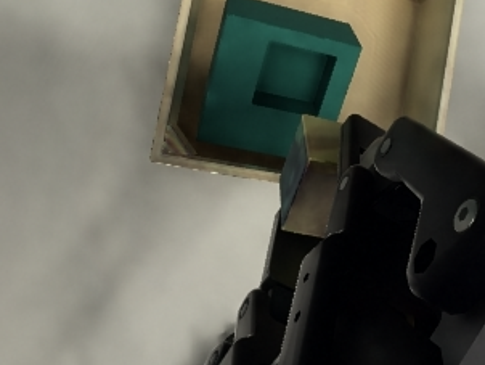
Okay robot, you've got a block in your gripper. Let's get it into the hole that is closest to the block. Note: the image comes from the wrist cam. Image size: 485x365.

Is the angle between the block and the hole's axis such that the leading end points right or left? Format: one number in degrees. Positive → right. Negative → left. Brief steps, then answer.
Leading end at (328, 156)
10 mm back along its center line: (332, 172)
If it were straight, that would be at (333, 171)
The difference has a component of 1.1 px left
At about 2.92 px/mm, that's 1.1 / 2.92 = 0.4 mm
Its rear end leans asin(0.4 / 10) = 2° that way, so its leading end points right
Answer: 2
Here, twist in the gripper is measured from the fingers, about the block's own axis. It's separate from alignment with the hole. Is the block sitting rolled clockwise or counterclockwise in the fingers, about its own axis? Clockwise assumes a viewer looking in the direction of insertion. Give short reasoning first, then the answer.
Across its leading end, its midline runs from (290, 147) to (366, 164)
Square in the fingers, that would run from (294, 139) to (362, 171)
So it's rolled about 13° counterclockwise
Answer: counterclockwise
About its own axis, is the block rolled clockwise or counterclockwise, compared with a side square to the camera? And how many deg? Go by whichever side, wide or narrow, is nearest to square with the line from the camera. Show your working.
Across its leading end, its midline runs from (290, 147) to (366, 164)
Square to the camera, that would run from (289, 164) to (368, 148)
So it's rolled about 29° clockwise
Answer: 29 deg clockwise
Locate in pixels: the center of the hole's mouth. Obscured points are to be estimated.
(294, 80)
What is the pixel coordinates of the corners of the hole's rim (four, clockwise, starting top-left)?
(268, 40), (337, 56), (317, 118), (251, 103)
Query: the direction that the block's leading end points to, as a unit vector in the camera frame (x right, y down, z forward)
[-0.13, -0.48, 0.87]
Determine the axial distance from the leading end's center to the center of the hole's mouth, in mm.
66.9
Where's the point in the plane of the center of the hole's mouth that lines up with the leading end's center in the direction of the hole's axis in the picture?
(308, 80)
